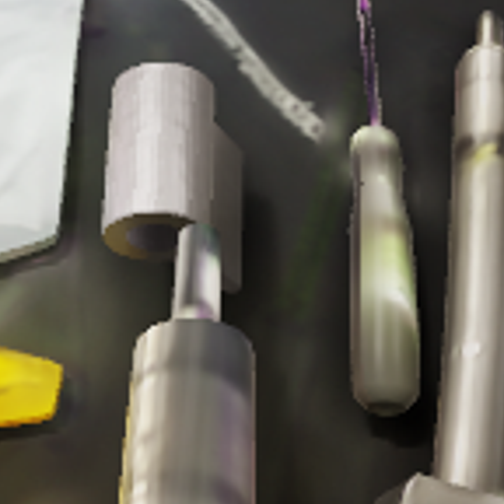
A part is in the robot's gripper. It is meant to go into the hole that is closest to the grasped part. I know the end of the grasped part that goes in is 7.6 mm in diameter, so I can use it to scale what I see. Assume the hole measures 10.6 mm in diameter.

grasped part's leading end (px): (199, 234)
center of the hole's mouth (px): (156, 237)
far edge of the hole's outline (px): (156, 251)
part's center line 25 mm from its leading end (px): (195, 337)
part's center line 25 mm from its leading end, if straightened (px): (196, 355)
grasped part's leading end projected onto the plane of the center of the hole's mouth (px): (200, 227)
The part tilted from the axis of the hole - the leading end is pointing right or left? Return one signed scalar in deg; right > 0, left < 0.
0.9
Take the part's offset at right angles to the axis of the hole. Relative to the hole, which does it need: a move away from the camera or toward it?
away
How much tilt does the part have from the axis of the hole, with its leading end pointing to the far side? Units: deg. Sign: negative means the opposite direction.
14.6
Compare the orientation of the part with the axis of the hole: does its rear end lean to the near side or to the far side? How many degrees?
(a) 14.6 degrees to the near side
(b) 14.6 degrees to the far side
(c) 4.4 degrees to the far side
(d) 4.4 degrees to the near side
a
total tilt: 14.7 degrees
